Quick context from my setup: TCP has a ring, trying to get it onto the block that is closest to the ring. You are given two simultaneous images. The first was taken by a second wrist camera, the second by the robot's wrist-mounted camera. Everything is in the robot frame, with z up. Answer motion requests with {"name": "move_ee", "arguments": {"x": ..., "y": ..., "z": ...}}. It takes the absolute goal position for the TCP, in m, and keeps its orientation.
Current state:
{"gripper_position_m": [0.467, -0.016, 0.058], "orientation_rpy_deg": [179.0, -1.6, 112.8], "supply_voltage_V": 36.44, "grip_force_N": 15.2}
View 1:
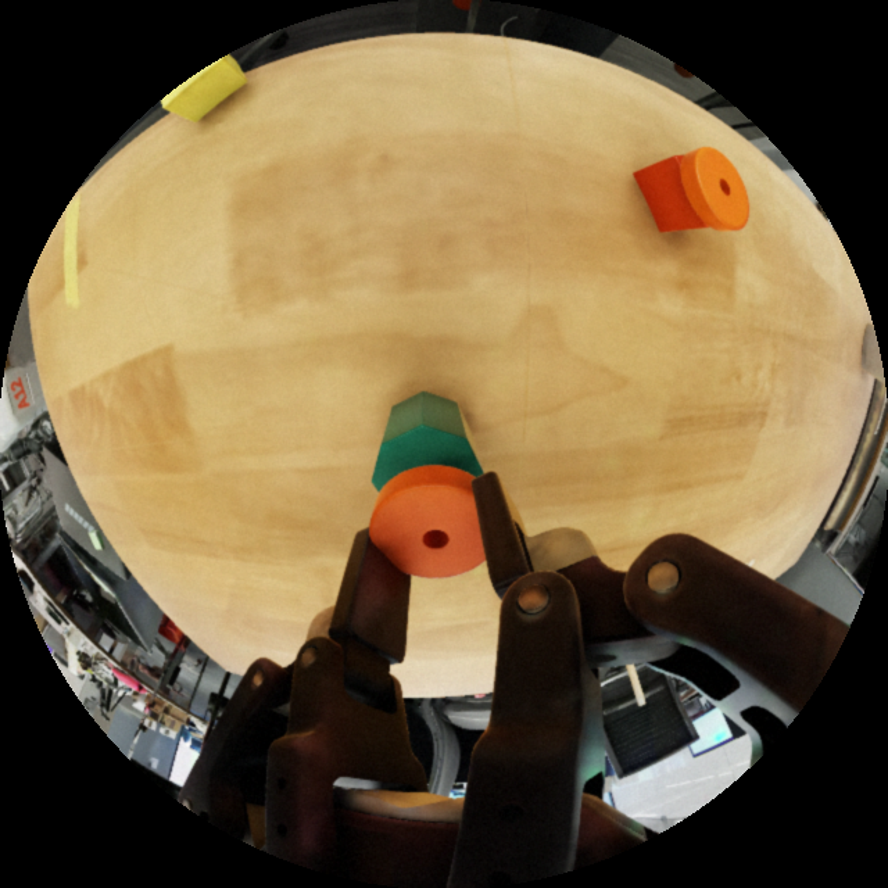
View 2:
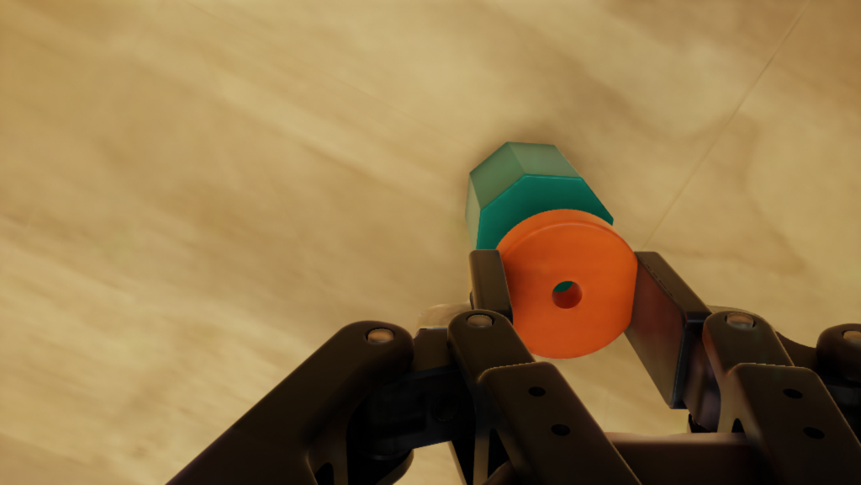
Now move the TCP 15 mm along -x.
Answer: {"name": "move_ee", "arguments": {"x": 0.452, "y": -0.016, "z": 0.058}}

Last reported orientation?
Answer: [179.0, -1.6, 112.8]
